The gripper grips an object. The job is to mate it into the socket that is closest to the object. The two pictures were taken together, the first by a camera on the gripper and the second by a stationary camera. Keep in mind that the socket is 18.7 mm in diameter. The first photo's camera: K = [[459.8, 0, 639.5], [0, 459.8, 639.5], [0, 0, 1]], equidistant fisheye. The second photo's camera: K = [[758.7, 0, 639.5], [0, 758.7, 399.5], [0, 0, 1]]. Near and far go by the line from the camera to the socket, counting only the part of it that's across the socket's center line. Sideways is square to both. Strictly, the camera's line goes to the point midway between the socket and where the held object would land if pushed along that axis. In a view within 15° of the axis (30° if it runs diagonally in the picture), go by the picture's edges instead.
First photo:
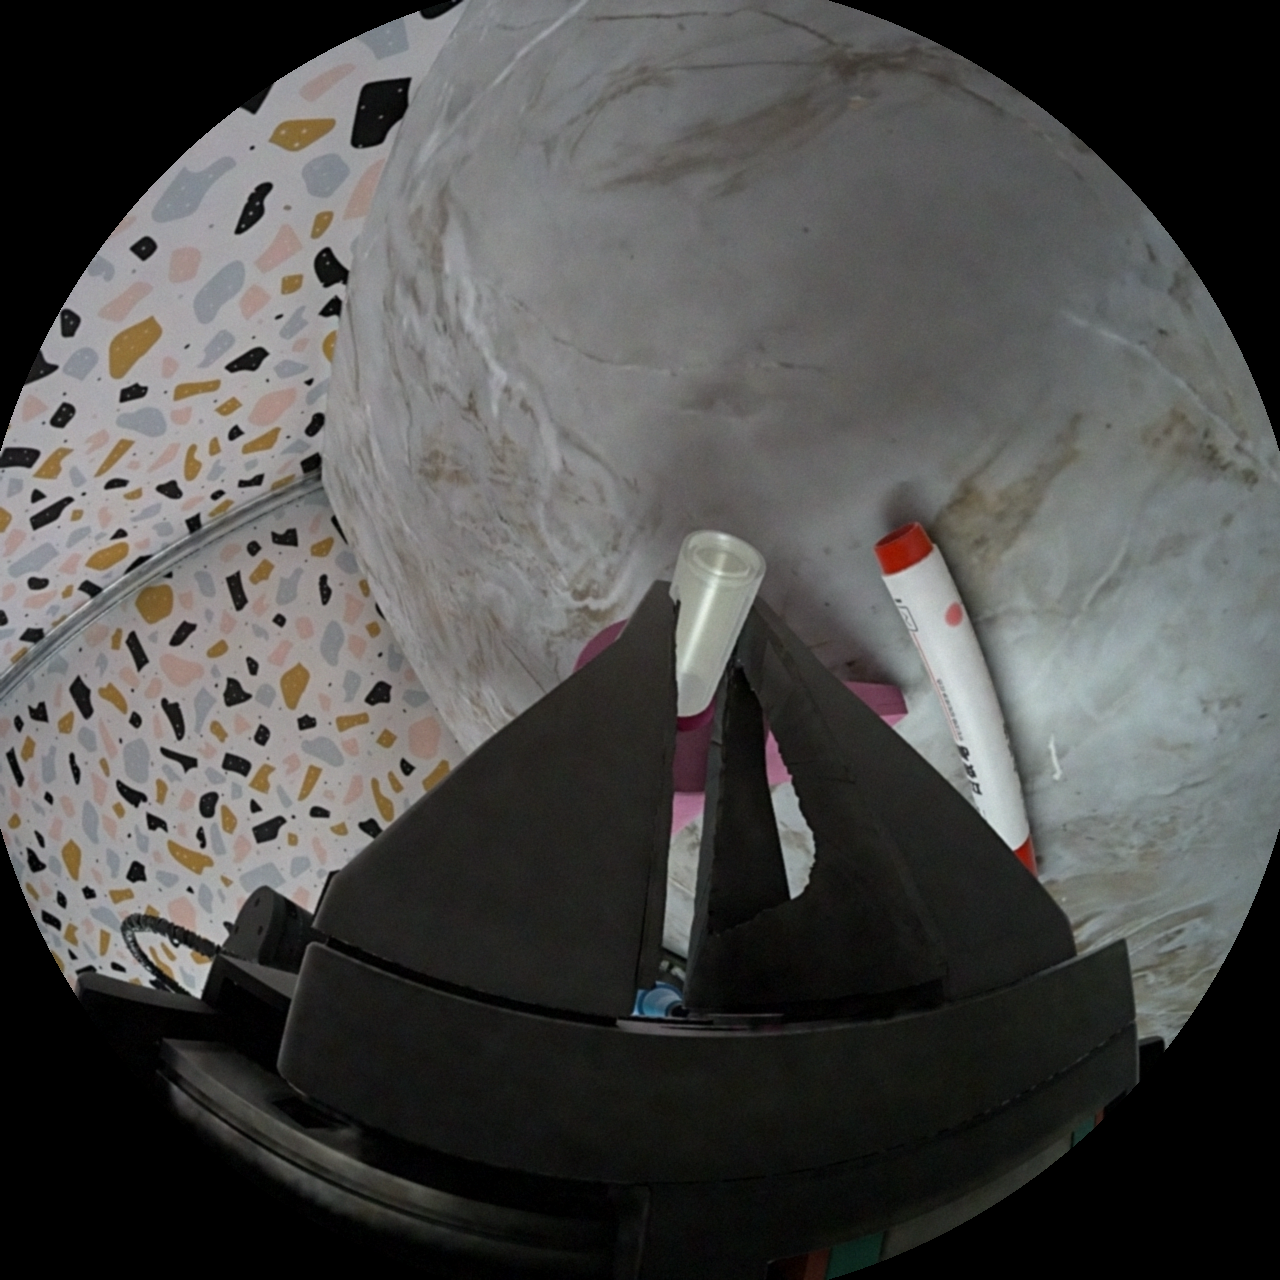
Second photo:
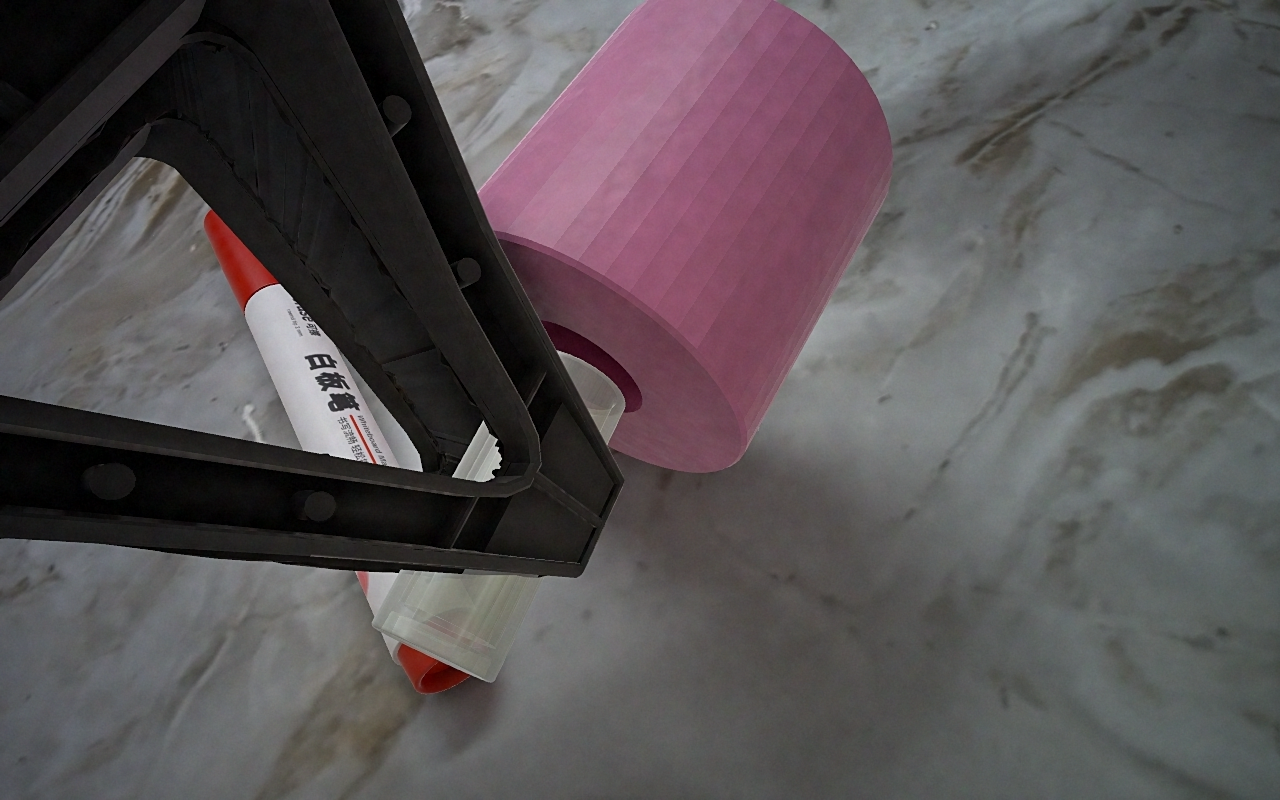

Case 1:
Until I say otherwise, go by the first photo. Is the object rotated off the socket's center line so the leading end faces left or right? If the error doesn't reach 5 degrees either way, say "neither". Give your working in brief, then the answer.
Leading end at (678, 688)
30 mm back along its center line: (714, 582)
If it were straight, that would be at (731, 595)
The difference has a component of 21.0 px left
At about 5.75 px/mm, that's 21.0 / 5.75 = 3.7 mm
Its tail end leans asin(3.7 / 30) = 7° that way, so its leading end points right
Answer: right
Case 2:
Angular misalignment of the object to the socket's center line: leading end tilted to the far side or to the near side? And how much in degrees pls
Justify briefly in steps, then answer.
If it were straight, the object would be seen about 38° from end-on
It's seen about 40° from end-on
Its tail end leans 40 - 38 = 2° to the far side, so its leading end points to the near side
Answer: near side, 2 degrees
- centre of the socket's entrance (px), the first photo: (676, 694)
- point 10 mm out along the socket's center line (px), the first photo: (691, 669)
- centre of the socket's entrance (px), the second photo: (580, 368)
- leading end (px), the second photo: (572, 382)
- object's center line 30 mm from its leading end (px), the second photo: (458, 599)
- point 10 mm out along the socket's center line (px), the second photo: (537, 429)
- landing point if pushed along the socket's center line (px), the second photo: (581, 368)
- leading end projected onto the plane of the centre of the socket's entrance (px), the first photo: (675, 694)
